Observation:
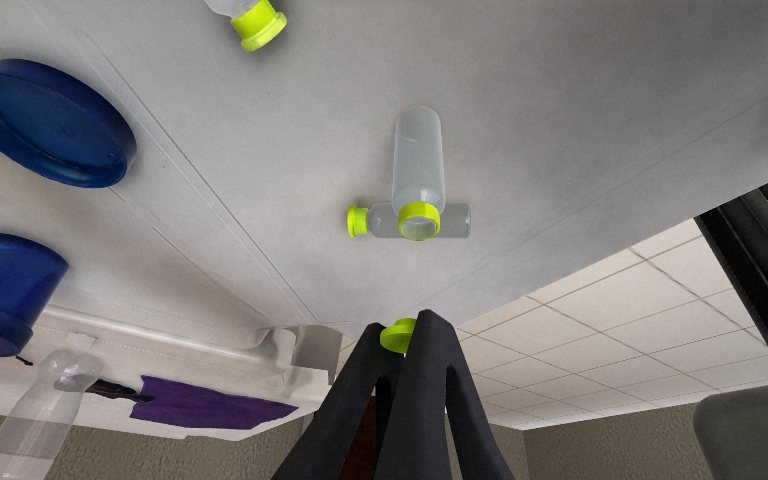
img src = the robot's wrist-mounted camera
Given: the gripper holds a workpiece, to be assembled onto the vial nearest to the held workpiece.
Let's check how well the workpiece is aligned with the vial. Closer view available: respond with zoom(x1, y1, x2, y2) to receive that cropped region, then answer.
zoom(280, 140, 500, 360)
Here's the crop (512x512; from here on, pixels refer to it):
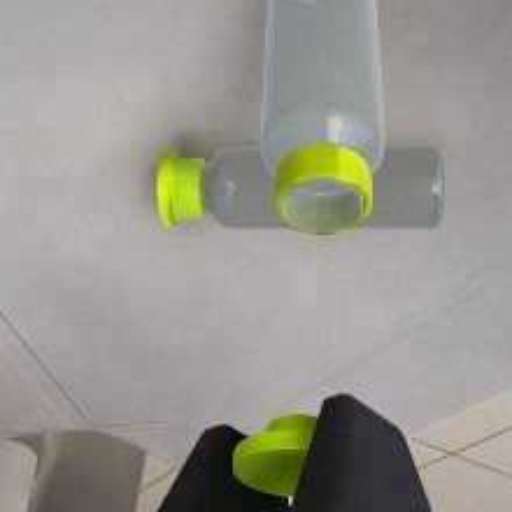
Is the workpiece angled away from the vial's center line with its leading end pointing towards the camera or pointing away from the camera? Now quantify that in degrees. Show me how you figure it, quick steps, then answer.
If it were straight, the workpiece would be seen about 66° from end-on
It's seen about 67° from end-on
Its back end leans 67 - 66 = 1° away from the camera, so its leading end points towards the camera
Answer: 1° towards
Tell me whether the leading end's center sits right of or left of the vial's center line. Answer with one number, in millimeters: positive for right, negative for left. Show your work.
Leading end at [302, 428], vial at [322, 207]
Gap along the axis ≈ 29.7 mm
Pushed straight on, it lands at [305, 248]
Its miss has a component of 16.0 px left
Scale that way ≈ 6.74 px/mm
Offset = 16.0 / 6.74 = 2.4 mm
Answer: -2.4
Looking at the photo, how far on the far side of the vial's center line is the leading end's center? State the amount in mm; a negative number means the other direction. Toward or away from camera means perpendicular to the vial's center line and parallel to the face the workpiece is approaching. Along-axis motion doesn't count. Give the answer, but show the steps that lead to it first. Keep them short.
Leading end at [302, 428], vial at [322, 207]
Gap along the axis ≈ 29.7 mm
Pushed straight on, it lands at [305, 248]
Its miss has a component of 41.5 px away from the camera
Scale that way ≈ 4.08 px/mm
Offset = 41.5 / 4.08 = 10.2 mm
Answer: 10.2
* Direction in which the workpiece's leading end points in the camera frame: [0.08, -0.81, 0.59]
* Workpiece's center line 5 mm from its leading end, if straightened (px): [302, 464]
